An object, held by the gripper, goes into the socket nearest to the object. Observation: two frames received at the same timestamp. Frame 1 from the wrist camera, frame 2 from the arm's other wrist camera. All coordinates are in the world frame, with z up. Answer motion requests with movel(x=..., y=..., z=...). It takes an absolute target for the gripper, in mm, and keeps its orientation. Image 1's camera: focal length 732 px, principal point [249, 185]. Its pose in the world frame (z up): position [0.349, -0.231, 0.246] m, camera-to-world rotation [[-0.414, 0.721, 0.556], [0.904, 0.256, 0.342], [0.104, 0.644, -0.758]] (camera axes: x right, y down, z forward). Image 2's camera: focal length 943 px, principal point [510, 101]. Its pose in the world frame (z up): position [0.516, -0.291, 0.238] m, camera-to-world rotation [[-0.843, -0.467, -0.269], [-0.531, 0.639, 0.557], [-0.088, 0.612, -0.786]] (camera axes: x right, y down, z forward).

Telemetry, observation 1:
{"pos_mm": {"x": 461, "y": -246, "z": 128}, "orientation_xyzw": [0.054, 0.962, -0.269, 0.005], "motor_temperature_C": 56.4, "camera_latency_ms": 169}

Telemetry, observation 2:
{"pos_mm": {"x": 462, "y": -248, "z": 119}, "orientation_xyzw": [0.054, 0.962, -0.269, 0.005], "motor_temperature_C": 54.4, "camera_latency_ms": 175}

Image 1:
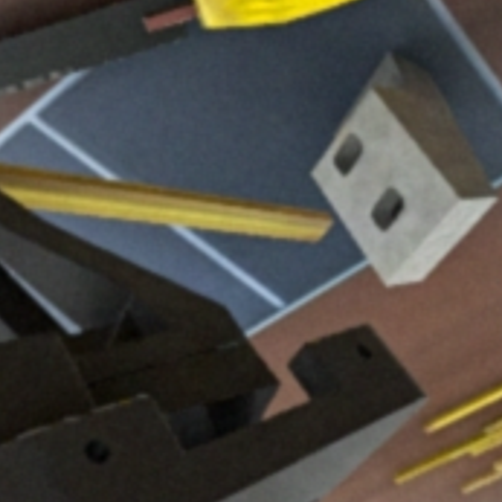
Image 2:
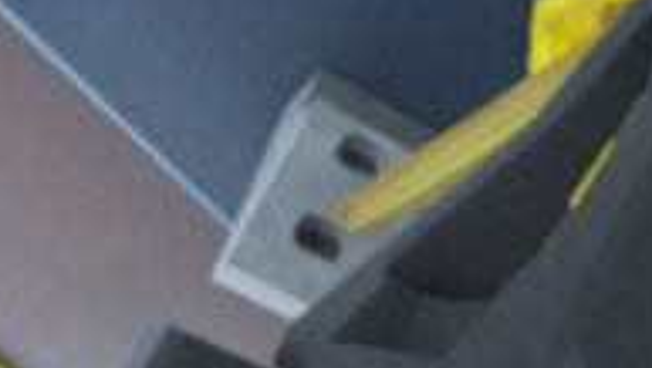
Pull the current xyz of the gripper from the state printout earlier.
{"x": 462, "y": -248, "z": 119}
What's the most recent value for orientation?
[0.054, 0.962, -0.269, 0.005]
